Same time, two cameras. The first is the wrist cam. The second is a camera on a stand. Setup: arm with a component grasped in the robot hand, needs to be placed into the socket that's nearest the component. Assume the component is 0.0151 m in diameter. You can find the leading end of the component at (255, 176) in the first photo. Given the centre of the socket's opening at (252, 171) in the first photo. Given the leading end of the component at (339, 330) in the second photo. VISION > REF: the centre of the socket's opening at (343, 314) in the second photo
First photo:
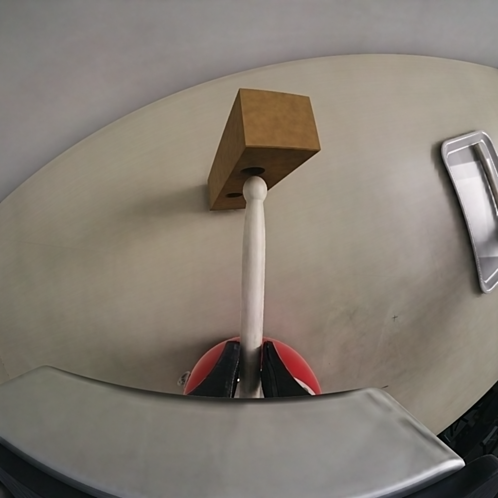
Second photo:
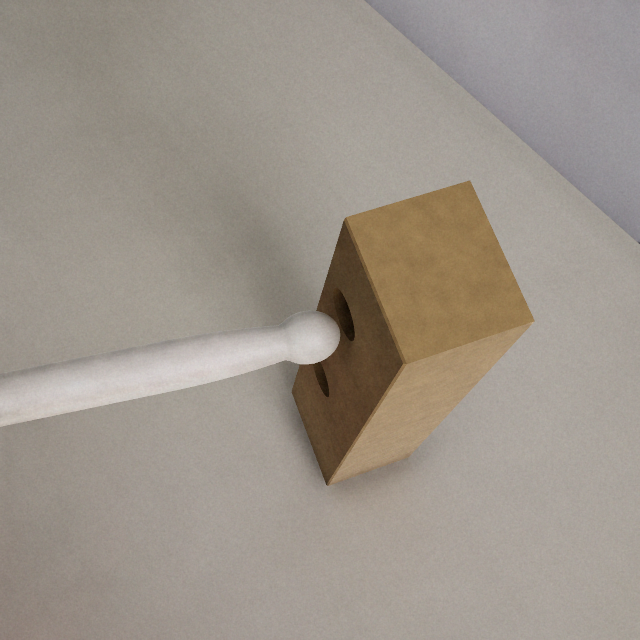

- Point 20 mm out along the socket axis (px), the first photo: (255, 202)
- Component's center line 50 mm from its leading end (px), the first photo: (253, 255)
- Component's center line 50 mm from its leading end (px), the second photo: (165, 366)
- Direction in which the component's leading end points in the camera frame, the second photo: [0.97, -0.19, 0.15]
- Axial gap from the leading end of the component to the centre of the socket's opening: 1.8 mm
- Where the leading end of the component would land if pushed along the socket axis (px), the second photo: (345, 329)
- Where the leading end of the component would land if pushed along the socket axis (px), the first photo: (255, 173)

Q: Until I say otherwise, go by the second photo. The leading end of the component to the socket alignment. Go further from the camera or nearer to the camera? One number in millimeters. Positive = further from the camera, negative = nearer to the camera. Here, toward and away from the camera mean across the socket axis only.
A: -3.4

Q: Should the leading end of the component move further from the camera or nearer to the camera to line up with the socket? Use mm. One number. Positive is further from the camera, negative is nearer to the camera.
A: -3.4

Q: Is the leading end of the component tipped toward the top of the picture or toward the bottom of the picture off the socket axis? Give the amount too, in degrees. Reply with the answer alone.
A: Down, 6 degrees

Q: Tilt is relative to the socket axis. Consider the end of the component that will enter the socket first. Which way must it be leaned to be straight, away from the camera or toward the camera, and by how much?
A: Away from the camera, 4°

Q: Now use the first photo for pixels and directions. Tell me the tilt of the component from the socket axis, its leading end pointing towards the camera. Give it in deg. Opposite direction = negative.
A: -1
